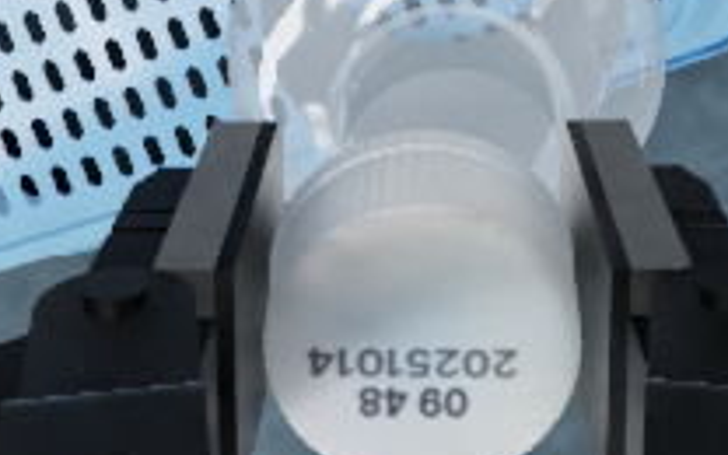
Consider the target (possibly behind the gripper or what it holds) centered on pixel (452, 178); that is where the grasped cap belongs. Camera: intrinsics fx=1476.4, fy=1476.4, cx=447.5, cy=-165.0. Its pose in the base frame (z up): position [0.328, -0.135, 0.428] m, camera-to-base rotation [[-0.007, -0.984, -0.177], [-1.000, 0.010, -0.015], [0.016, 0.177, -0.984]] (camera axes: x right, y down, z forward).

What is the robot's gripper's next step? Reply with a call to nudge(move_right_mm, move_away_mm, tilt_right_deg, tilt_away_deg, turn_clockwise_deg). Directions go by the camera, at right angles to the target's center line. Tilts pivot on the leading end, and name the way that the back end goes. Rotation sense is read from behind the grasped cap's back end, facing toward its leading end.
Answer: nudge(3.3, -3.2, 0, -4, 0)
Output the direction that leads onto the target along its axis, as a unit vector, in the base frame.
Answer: [0.00, 0.00, -1.00]
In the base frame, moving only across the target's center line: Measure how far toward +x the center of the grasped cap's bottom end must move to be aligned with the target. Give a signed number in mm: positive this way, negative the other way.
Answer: +3
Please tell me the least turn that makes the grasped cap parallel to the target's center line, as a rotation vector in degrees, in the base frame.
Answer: [0, 4, 0]
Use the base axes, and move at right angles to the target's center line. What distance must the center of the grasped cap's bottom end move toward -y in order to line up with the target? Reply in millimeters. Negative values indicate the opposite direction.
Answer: +3
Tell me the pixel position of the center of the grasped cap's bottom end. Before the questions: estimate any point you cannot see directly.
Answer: [423, 268]
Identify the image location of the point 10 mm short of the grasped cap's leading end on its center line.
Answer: [422, 325]
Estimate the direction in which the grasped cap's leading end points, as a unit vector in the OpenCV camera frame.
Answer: [-0.01, -0.24, 0.97]
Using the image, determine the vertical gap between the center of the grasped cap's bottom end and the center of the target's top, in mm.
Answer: 15 mm
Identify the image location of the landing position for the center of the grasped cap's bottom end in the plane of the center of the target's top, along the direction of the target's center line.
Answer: [423, 206]
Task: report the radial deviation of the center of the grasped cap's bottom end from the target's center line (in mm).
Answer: 5 mm
